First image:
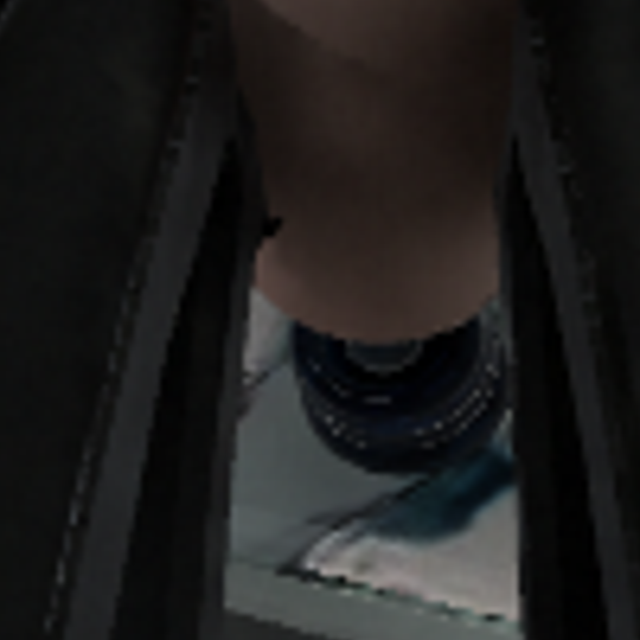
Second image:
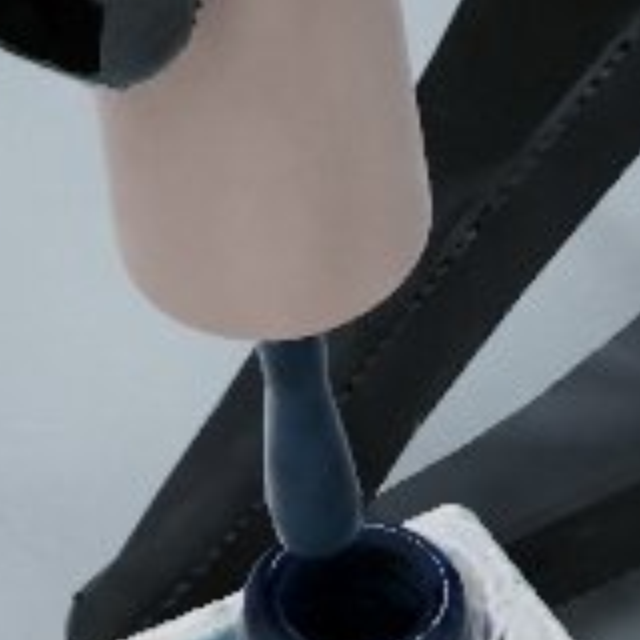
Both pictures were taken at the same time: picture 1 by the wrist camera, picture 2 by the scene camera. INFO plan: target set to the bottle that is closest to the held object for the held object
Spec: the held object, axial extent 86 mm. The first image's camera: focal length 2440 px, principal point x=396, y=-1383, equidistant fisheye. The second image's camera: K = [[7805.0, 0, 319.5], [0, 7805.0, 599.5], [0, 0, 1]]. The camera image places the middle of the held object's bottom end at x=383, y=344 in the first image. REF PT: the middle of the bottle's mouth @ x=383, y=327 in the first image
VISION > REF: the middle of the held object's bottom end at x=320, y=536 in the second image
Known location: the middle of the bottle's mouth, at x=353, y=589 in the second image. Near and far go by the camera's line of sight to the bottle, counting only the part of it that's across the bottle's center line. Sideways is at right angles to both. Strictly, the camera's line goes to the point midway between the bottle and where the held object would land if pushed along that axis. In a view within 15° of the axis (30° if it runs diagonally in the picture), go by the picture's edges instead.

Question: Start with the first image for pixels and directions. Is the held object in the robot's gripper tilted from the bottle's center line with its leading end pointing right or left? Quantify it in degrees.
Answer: Left, 6°
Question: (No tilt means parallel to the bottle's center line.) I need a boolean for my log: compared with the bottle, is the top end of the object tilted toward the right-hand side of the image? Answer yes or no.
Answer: yes
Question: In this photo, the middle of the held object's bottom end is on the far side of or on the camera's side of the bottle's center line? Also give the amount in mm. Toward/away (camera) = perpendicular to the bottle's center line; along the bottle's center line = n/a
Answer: Camera's side, 2 mm
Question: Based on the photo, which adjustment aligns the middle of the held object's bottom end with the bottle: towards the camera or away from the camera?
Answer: Away
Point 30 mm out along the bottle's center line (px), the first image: x=313, y=157
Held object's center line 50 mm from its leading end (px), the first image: x=377, y=4
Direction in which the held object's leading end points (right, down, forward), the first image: [0.00, 0.85, 0.53]
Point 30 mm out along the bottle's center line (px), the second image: x=344, y=172
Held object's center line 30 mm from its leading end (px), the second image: x=263, y=154
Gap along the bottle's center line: 3 mm
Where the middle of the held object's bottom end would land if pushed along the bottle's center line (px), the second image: x=321, y=573
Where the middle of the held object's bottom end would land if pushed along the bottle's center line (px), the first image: x=389, y=357
